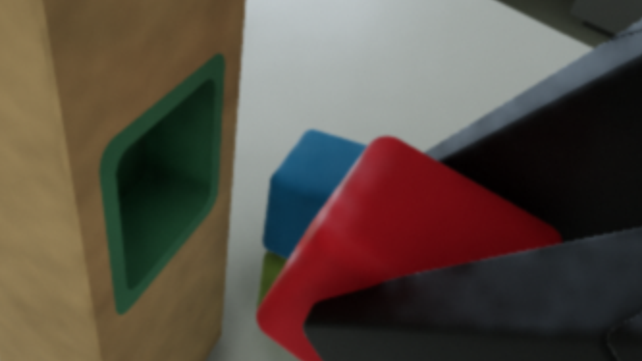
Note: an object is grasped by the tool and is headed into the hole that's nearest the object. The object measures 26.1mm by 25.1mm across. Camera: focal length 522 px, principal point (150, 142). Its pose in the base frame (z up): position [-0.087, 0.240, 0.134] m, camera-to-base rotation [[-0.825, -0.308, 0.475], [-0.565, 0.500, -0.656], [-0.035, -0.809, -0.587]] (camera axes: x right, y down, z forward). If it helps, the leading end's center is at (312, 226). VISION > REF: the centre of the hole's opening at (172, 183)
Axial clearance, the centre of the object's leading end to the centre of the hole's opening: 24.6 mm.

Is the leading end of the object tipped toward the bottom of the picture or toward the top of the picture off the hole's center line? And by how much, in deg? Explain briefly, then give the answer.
Leading end at (312, 226)
10 mm back along its center line: (376, 268)
If it were straight, that would be at (384, 254)
The difference has a component of 15.5 px toward the bottom of the picture
At about 7.27 px/mm, that's 15.5 / 7.27 = 2.1 mm
Its rear end leans asin(2.1 / 10) = 12° that way, so its leading end points toward the top of the picture
=> Up, 12°
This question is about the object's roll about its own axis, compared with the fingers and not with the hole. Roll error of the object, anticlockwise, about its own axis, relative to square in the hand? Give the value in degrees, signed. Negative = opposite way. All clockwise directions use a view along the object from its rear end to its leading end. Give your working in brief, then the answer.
Across its leading end, its midline runs from (276, 284) to (342, 179)
Square in the fingers, that would run from (278, 282) to (340, 181)
So it's rolled about 2° anticlockwise
=> 2
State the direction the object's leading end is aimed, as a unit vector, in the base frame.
[0.96, -0.01, 0.29]
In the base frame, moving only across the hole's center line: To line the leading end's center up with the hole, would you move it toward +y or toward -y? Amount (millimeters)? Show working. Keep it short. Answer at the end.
Move toward the bottom of the picture ≈ 2.0 mm, along [0.00, 0.70, -0.71]
Move away from the viewer ≈ 2.8 mm, along [0.00, -0.71, -0.70]
y: 2.0 × 0.7 + 2.8 × -0.71 = -0.6 mm
=> -y, 0.6 mm
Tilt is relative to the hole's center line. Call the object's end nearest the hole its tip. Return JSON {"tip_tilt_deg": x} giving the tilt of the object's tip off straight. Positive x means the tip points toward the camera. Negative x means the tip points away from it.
{"tip_tilt_deg": 12}
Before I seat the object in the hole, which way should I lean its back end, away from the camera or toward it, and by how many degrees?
Toward the camera, by 12 degrees.
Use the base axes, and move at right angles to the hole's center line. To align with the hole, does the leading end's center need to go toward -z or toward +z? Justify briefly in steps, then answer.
Move toward the bottom of the picture ≈ 2.0 mm, along [0.00, 0.70, -0.71]
Move away from the viewer ≈ 2.8 mm, along [0.00, -0.71, -0.70]
z: 2.0 × -0.71 + 2.8 × -0.7 = -3.4 mm
=> -z
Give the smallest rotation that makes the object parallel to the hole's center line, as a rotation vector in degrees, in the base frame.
[0, 17, 1]
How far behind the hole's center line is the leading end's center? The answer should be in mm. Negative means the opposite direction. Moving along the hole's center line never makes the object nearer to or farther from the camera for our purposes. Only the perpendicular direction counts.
-2.8
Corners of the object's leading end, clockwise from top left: (382, 124), (316, 231), (246, 324), (310, 223)
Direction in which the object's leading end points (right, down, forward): [-0.79, -0.53, 0.29]
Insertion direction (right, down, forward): [-0.82, -0.31, 0.47]
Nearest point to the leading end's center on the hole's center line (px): (310, 240)
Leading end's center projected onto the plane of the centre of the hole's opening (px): (170, 170)
